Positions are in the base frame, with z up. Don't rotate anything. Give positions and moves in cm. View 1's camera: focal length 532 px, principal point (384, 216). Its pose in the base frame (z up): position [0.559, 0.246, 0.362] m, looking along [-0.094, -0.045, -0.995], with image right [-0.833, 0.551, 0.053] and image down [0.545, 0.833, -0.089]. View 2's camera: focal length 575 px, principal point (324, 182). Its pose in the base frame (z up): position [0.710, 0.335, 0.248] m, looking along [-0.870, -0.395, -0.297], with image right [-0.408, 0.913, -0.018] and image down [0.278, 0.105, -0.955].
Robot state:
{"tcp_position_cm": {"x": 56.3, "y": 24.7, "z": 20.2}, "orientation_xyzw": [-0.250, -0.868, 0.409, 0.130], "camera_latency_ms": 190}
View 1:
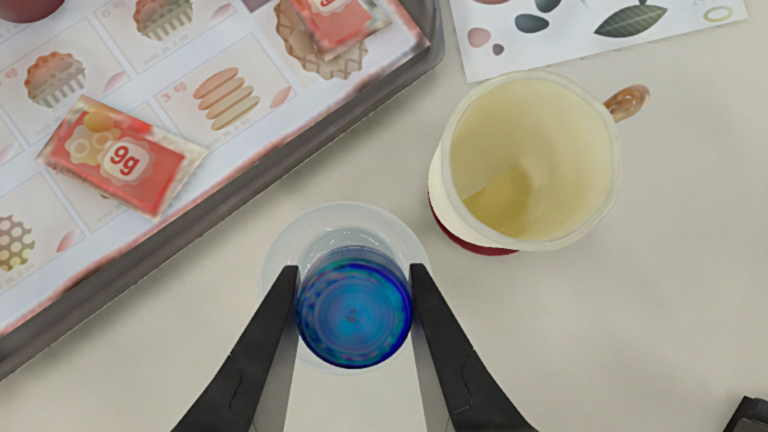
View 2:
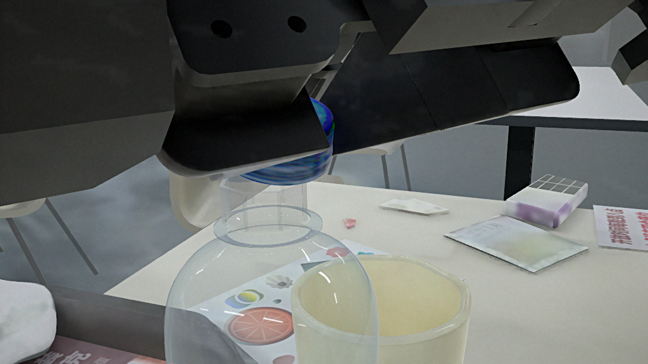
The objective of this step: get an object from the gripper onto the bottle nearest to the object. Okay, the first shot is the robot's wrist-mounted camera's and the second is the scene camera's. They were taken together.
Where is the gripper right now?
{"x": 56.3, "y": 24.7, "z": 20.2}
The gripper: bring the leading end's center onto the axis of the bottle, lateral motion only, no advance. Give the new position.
{"x": 56.5, "y": 24.3, "z": 20.2}
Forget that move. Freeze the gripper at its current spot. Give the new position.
{"x": 56.3, "y": 24.7, "z": 20.2}
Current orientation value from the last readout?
[-0.250, -0.868, 0.409, 0.130]
